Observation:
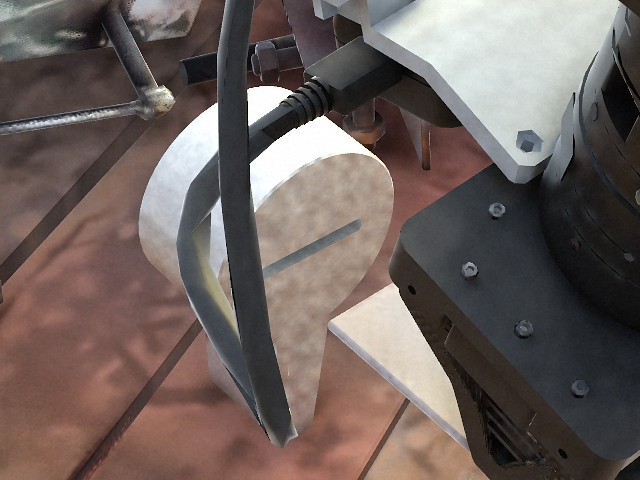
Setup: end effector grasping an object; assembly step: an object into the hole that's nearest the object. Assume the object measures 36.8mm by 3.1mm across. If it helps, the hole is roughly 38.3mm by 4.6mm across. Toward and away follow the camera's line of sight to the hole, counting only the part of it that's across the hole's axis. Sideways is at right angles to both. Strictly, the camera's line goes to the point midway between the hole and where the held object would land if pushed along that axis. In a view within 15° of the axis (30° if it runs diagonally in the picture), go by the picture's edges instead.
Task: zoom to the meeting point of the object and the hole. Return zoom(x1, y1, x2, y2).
zoom(250, 160, 510, 420)
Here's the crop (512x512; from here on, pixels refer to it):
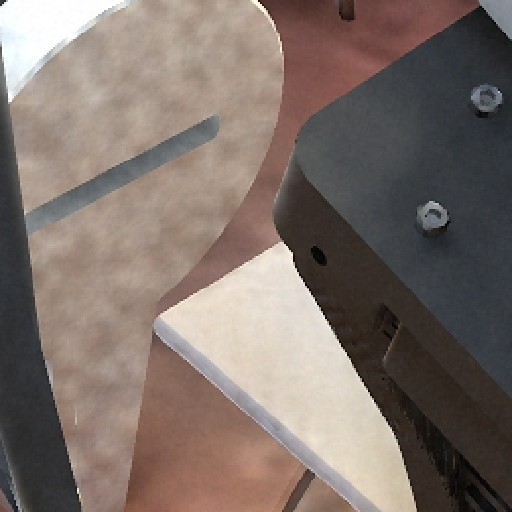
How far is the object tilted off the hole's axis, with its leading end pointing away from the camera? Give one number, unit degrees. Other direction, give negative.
+1
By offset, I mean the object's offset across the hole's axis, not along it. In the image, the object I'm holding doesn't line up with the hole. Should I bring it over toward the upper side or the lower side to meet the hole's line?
lower
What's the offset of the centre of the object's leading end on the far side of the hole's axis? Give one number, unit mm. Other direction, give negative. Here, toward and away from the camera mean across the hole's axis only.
+5.0
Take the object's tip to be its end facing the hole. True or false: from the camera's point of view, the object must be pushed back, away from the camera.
False
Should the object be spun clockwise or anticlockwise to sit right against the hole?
clockwise
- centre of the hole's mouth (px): (115, 178)
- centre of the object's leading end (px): (254, 263)
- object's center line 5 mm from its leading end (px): (278, 283)
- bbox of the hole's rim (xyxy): [6, 111, 220, 247]
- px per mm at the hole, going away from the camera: 4.0
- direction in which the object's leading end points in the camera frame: [-0.63, -0.53, 0.56]
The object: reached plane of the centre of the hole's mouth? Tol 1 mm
no
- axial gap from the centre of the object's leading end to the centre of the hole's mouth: 23.2 mm
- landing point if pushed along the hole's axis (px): (145, 172)
